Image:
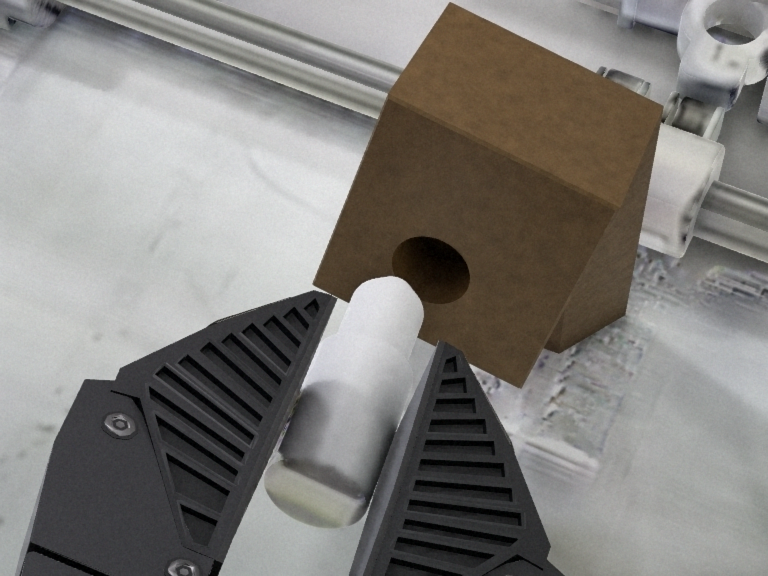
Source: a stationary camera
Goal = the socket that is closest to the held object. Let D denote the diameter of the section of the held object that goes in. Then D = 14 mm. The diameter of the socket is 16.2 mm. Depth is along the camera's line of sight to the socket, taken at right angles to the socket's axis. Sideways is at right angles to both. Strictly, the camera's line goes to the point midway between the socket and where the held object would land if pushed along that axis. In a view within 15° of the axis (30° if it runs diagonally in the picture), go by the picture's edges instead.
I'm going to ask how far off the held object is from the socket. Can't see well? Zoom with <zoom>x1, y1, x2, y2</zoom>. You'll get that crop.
<zoom>250, 130, 620, 500</zoom>
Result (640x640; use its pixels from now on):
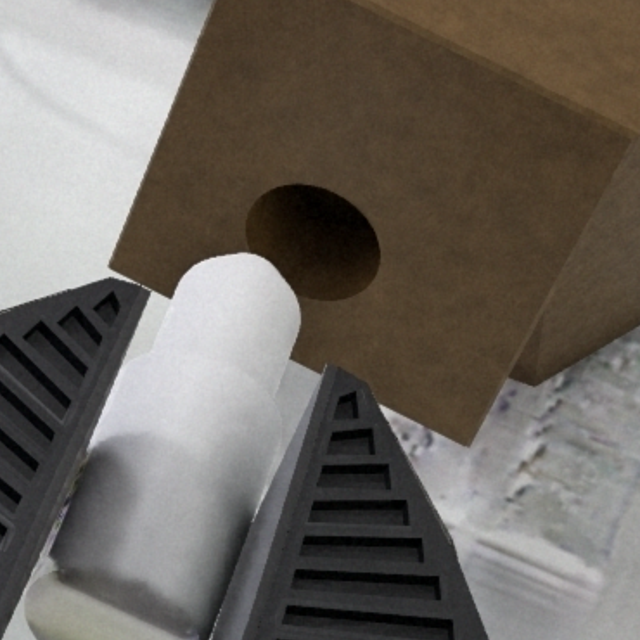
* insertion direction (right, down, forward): [0.33, -0.58, 0.75]
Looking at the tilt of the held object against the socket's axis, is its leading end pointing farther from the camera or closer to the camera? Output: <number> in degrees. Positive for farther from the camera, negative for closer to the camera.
-5
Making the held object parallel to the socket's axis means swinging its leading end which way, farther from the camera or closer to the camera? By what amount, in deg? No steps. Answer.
farther, 5°
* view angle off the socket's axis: 41°
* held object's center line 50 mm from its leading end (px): (115, 619)
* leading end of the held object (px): (252, 273)
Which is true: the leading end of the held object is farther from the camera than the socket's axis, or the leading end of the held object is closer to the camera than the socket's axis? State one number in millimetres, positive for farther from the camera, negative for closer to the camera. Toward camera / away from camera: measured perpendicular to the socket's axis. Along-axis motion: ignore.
-5
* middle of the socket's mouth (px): (312, 243)
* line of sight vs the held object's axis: 47°
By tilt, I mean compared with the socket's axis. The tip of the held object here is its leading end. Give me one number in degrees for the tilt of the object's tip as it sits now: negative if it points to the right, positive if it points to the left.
+6°
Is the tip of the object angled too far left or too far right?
Too far left
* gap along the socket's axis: 15 mm
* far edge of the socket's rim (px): (286, 289)
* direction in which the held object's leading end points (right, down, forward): [0.27, -0.68, 0.68]
